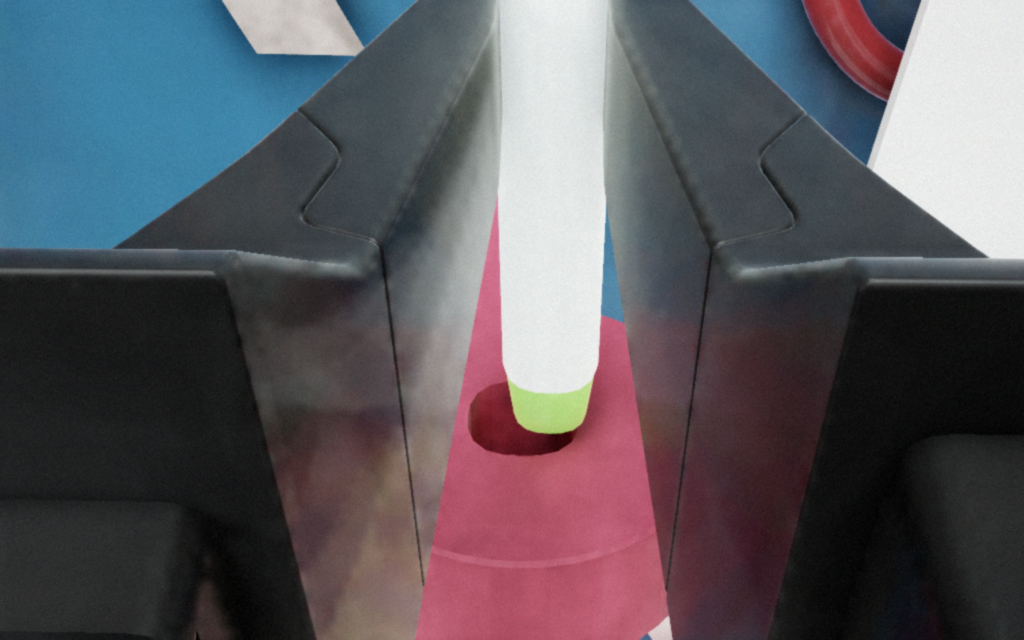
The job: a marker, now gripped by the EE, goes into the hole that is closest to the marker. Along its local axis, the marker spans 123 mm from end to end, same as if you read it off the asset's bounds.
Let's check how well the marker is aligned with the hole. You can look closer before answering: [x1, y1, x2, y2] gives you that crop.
[350, 170, 770, 590]
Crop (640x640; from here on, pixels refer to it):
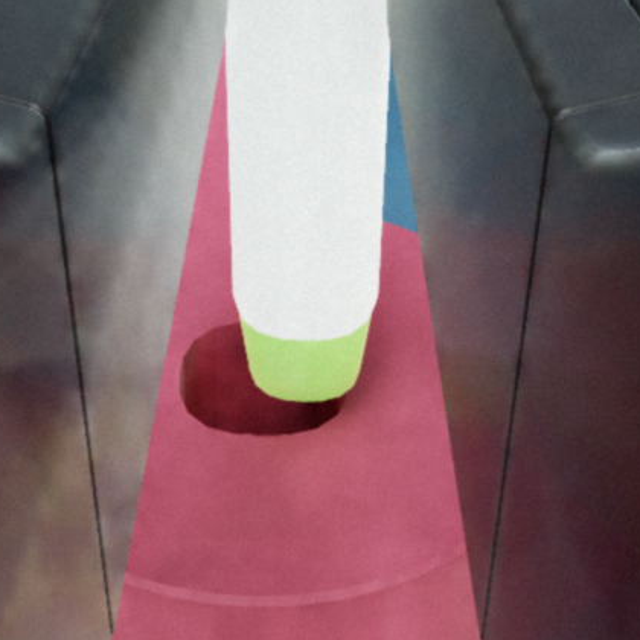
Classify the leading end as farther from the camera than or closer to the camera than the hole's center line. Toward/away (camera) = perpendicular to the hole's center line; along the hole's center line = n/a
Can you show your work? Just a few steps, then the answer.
Leading end at [304, 365], hole at [264, 376]
Gap along the axis ≈ 3.0 mm
Pushed straight in, it lands at [304, 391]
Its miss has a component of 15.4 px closer to the camera
Scale that way ≈ 7.98 px/mm
Offset = 15.4 / 7.98 = 1.9 mm
Answer: Closer
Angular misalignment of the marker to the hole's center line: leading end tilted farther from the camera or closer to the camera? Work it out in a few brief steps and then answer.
If it were straight, the marker would be seen about 48° from end-on
It's seen about 39° from end-on
Its rear end leans 48 - 39 = 9° closer to the camera, so its leading end points farther from the camera
Answer: Farther
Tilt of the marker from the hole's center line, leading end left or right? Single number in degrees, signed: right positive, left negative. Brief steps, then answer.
Leading end at [304, 365]
30 mm back along its center line: [307, 98]
If it were straight, that would be at [306, 60]
The difference has a component of 0.1 px right
At about 13.78 px/mm, that's 0.1 / 13.78 = 0.0 mm
Its rear end leans asin(0.0 / 30) = 0° that way
Answer: 0
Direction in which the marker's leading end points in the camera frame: [0.02, 0.69, 0.72]
